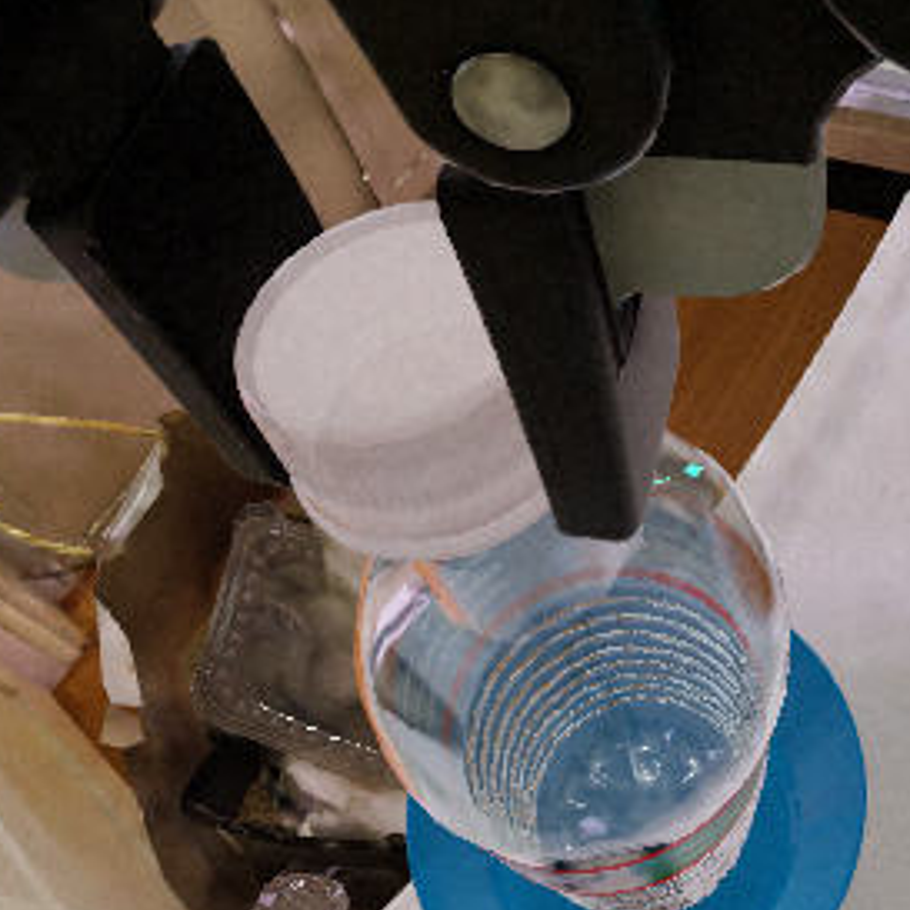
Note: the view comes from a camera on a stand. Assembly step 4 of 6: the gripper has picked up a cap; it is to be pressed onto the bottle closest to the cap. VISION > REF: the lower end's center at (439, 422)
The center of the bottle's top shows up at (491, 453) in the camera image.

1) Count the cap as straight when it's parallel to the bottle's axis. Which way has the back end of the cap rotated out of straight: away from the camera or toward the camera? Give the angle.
Away from the camera, 3°

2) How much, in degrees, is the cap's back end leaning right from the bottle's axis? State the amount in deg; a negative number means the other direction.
+3

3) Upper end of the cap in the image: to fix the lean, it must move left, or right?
left

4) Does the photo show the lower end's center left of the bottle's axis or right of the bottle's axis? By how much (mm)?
left, 3 mm

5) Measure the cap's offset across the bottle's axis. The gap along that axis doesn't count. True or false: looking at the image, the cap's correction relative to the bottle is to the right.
True
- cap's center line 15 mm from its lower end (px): (384, 303)
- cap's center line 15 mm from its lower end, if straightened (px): (379, 313)
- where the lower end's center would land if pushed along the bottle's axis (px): (460, 463)
